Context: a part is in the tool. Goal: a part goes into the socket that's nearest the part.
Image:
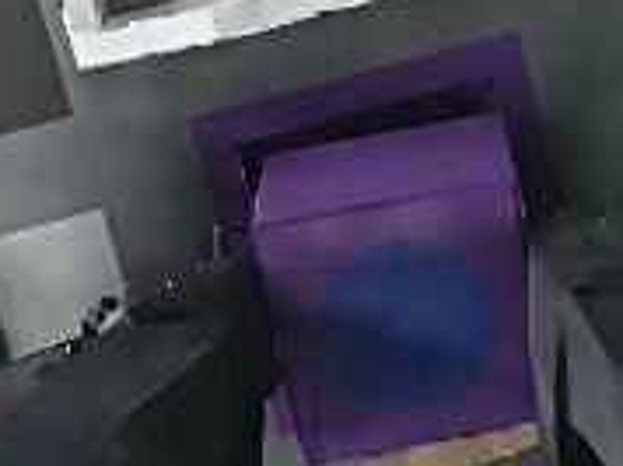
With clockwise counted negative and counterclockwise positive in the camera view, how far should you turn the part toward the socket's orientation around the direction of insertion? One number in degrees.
+2°
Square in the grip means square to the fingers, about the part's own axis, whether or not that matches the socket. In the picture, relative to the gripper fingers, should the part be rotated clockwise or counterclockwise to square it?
It should be rotated clockwise.
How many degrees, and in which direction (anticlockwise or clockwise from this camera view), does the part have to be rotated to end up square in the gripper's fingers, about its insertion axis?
8°, clockwise
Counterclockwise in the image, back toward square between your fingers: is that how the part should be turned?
No
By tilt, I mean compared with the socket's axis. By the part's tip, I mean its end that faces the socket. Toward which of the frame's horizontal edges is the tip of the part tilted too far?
Toward the top edge
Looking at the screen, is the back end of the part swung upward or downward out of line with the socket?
downward
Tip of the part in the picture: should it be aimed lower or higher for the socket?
lower
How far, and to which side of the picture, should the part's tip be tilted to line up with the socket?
5° to the left
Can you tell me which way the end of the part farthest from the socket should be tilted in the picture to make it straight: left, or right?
Right
